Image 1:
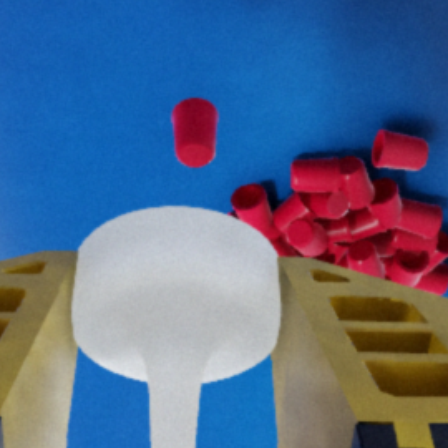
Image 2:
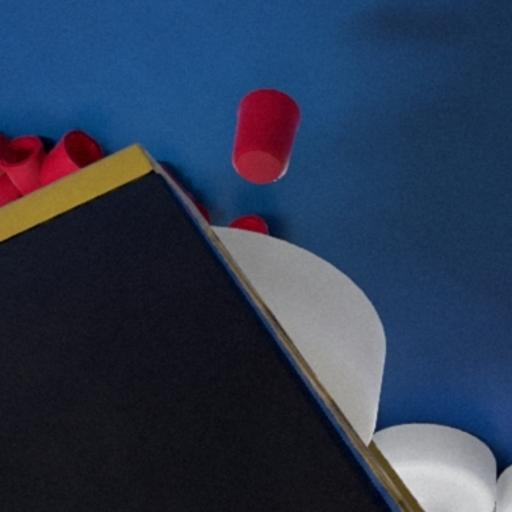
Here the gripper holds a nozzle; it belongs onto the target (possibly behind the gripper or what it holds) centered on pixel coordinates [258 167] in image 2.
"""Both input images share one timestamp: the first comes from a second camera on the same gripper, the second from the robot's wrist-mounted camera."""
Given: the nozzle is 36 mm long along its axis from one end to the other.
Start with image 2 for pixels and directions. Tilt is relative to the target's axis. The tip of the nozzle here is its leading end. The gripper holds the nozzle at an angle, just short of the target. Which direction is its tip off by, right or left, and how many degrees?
Right, 3 degrees
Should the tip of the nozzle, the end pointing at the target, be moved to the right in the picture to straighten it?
No
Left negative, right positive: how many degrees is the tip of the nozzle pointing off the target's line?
3°
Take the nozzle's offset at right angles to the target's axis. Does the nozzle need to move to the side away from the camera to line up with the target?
Yes
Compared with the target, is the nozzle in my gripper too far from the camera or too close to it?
It's too close to the camera.
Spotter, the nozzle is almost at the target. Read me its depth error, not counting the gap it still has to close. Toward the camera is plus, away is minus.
+4.4 mm
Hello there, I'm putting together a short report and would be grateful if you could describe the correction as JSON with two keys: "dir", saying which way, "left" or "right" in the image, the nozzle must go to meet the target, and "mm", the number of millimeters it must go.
{"dir": "left", "mm": 0.9}
